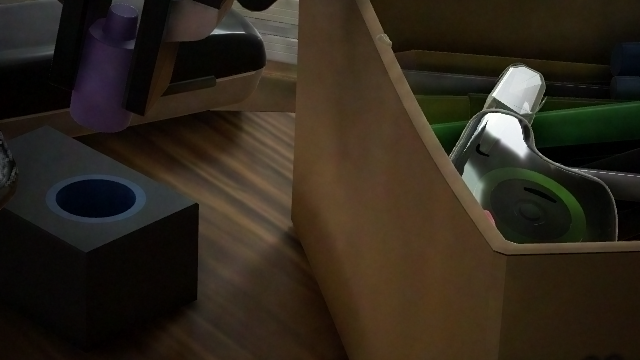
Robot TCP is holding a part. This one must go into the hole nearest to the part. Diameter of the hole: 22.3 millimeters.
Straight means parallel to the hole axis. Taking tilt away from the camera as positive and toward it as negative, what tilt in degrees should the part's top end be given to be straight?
+3°

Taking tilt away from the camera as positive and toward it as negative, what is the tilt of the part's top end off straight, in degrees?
-3°

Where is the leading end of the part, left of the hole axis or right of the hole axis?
right

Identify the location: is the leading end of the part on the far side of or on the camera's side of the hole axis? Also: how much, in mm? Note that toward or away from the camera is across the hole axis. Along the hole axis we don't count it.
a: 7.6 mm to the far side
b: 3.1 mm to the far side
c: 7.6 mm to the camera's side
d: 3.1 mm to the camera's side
d

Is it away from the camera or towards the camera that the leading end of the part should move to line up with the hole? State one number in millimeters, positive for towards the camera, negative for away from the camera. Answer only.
-3.1

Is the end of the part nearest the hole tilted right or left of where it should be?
left

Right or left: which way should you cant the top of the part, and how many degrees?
Left, 11 degrees

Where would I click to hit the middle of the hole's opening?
[95, 198]

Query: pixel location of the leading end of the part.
[99, 117]

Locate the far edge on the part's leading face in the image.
[99, 101]

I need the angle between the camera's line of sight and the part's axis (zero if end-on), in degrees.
61

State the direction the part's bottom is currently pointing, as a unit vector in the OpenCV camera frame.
[-0.24, 0.84, 0.49]

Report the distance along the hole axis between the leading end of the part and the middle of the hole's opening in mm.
26.8 mm

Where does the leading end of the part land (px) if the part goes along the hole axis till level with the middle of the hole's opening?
[99, 203]
